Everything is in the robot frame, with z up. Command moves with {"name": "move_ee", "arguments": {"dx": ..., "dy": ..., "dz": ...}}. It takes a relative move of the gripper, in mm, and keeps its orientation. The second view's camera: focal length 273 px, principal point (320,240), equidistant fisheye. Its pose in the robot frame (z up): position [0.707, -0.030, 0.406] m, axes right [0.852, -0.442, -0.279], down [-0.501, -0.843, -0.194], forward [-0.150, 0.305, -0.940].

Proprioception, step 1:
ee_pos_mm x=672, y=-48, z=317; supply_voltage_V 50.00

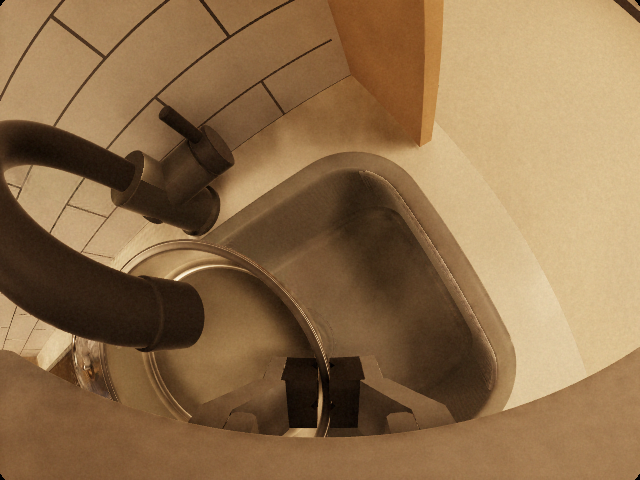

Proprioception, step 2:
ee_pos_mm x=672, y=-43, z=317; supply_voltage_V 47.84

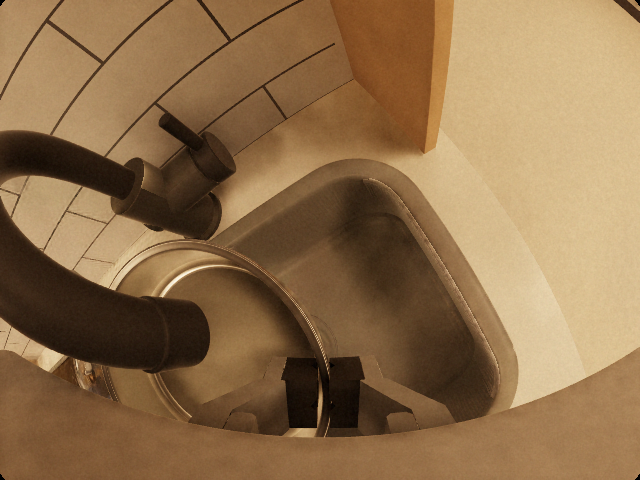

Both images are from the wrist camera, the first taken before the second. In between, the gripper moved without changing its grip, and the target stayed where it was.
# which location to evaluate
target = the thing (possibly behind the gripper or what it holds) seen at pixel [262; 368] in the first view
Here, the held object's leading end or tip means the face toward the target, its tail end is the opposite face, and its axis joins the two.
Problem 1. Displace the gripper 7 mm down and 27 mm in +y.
{"name": "move_ee", "arguments": {"dx": 0, "dy": 27, "dz": -7}}

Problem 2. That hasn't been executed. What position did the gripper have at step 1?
x=672, y=-48, z=317
